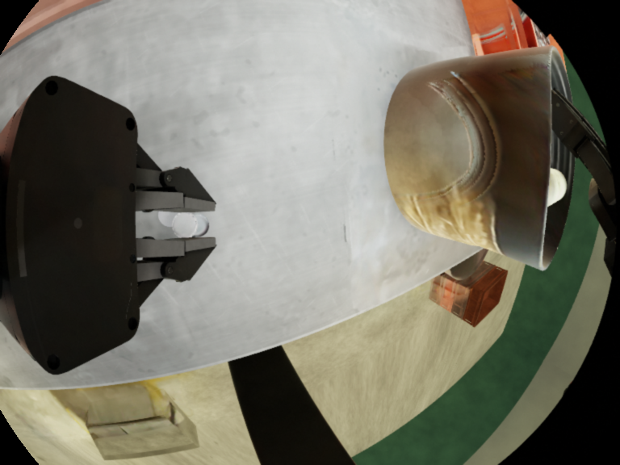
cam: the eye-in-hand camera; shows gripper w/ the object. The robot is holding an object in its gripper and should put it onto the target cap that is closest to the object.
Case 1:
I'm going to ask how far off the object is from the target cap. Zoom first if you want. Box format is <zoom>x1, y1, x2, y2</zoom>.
<zoom>130, 170, 230, 270</zoom>
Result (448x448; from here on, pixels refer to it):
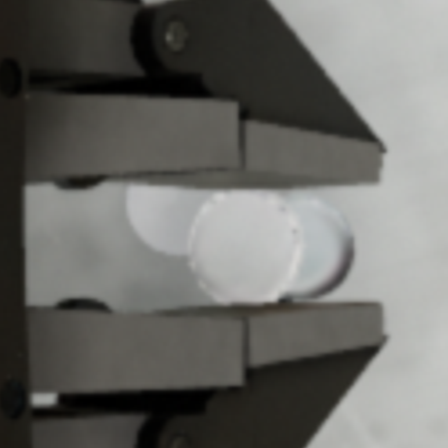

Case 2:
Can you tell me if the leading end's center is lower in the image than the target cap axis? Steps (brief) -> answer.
Leading end at (248, 247), target cap at (301, 250)
Gap along the axis ≈ 18.0 mm
Pushed straight on, it lands at (253, 221)
Its miss has a component of 34.9 px toward the top of the picture
Scale that way ≈ 5.58 px/mm
Offset = 34.9 / 5.58 = 6.3 mm
So: No
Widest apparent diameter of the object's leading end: 122 px
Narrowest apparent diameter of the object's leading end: 113 px
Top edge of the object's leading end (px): (243, 186)
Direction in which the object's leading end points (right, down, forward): [-0.28, -0.07, 0.96]
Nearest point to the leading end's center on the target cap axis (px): (300, 278)
